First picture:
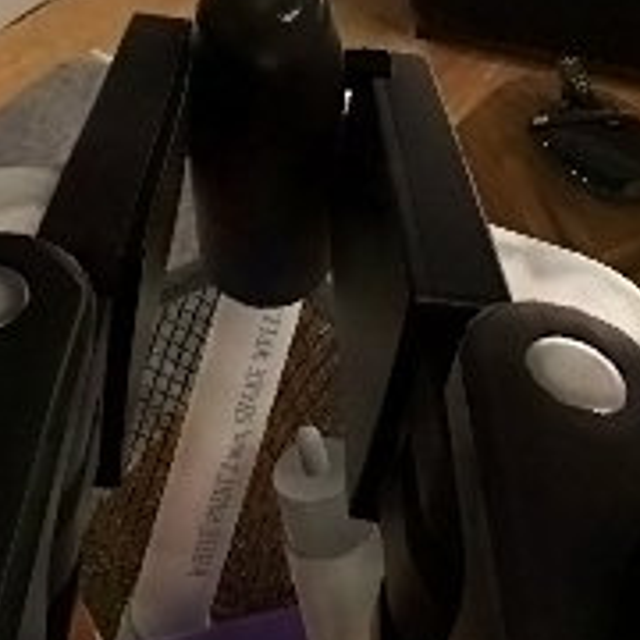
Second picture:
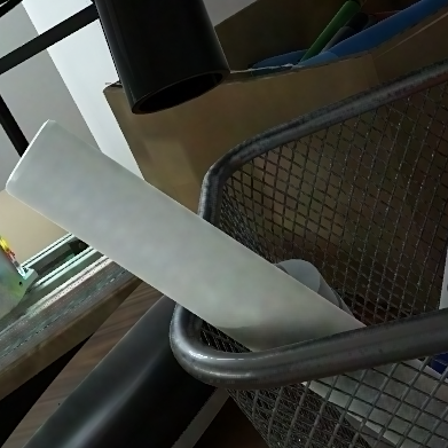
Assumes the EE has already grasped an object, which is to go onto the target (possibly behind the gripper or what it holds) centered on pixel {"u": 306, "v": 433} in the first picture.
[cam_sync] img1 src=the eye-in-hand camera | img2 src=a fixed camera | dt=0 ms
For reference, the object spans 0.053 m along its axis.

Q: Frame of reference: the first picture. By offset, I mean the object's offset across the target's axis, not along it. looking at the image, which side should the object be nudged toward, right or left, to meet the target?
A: left

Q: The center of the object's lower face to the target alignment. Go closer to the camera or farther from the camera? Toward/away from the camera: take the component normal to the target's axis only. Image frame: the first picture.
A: Closer

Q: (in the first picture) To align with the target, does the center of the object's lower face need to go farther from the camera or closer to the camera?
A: Closer

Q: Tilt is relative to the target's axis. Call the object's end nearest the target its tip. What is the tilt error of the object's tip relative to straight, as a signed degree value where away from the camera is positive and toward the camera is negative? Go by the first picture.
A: +24°

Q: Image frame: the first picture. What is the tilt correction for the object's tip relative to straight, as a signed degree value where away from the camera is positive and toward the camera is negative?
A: -24°
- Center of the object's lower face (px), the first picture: [266, 242]
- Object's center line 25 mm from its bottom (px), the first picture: [266, 150]
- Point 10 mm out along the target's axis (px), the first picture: [294, 393]
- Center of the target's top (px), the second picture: [272, 266]
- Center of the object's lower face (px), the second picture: [180, 93]
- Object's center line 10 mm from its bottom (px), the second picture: [161, 41]
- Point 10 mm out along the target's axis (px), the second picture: [253, 224]
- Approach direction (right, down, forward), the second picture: [0.46, 0.82, 0.35]
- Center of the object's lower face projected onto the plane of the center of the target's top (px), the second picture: [260, 272]
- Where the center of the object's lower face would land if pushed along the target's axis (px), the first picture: [317, 420]

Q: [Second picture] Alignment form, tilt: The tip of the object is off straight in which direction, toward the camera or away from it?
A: The tip is off straight by 24° toward the camera.

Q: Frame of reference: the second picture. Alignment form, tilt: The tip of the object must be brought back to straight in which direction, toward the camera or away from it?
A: The tip must be brought back 24° away from the camera.

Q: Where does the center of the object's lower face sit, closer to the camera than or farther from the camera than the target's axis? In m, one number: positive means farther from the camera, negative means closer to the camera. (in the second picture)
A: -0.0006
